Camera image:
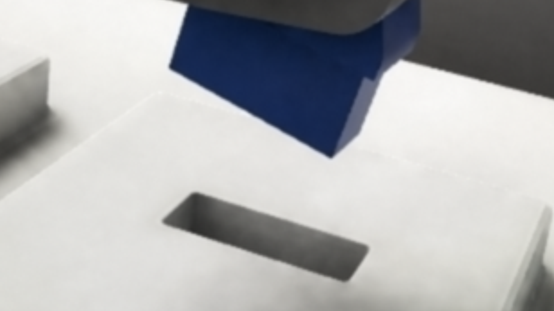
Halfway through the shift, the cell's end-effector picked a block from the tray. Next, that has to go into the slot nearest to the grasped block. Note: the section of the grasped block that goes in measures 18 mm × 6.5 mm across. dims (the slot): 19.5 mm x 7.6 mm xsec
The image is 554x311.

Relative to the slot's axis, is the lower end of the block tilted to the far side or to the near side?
Far side
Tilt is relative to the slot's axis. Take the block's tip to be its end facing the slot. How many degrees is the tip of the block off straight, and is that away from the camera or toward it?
5°, away from the camera
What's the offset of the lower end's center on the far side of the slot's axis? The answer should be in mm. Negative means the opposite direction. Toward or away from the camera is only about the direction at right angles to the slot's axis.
+0.3
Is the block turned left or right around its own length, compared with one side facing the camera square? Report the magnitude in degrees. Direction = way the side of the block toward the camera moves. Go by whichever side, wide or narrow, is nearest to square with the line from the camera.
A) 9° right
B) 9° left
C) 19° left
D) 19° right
C
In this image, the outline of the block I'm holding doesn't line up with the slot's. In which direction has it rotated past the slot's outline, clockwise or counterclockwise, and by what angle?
Clockwise, 4°.
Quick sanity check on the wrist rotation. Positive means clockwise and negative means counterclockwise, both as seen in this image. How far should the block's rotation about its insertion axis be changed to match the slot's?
-4°
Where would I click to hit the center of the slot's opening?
[266, 233]
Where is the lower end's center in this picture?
[263, 101]
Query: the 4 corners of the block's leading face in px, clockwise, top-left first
[167, 68], [202, 48], [359, 134], [331, 159]
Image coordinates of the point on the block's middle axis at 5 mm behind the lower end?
[279, 56]
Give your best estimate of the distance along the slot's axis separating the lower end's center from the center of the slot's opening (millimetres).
13.9 mm
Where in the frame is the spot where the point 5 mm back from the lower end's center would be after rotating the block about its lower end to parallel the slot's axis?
[270, 52]
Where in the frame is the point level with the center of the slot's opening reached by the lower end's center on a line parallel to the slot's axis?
[247, 229]
